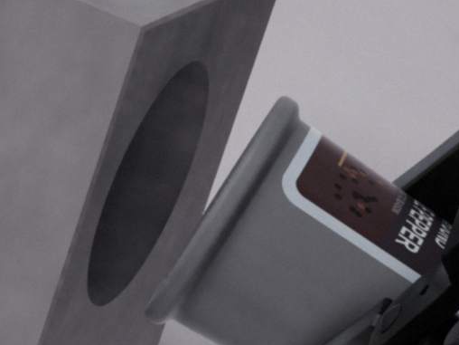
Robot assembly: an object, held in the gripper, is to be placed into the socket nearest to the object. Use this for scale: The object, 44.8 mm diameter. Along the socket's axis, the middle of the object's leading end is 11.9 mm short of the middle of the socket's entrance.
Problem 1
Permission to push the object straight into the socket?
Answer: No. Swing the object's rear end 10° up in the image and 15° closer to the camera, pivoting on its leading end. Shift the object 1.3 mm down in the image and 2.8 mm farther from the camera. Then push it straight in.

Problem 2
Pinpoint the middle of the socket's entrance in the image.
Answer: (149, 184)

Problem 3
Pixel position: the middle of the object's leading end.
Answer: (210, 202)

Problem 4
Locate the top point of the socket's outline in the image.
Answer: (201, 62)

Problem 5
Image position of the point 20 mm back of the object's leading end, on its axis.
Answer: (308, 266)

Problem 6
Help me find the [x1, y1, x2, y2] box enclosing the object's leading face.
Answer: [138, 93, 282, 311]

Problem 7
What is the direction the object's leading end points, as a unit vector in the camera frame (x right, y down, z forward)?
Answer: [-0.84, -0.55, 0.00]

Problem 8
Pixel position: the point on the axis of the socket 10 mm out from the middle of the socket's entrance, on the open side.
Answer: (200, 206)

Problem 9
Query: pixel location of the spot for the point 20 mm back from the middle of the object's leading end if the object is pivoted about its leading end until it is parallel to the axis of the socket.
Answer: (315, 248)

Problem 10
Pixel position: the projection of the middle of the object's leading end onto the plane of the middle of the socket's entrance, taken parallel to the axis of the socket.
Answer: (148, 175)

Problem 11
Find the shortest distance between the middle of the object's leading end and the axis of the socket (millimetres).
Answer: 3.1
